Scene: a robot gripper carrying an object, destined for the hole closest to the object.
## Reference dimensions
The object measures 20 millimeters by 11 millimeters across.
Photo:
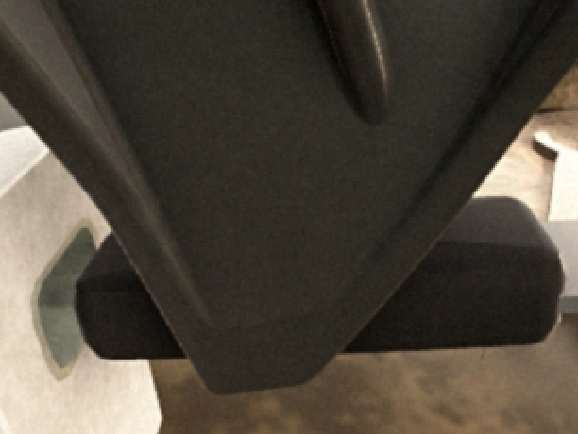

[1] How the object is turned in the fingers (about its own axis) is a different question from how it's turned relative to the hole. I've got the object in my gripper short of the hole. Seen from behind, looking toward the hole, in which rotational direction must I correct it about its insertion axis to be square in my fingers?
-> Counter-clockwise
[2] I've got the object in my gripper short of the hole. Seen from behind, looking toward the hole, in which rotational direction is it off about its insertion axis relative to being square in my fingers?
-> Clockwise
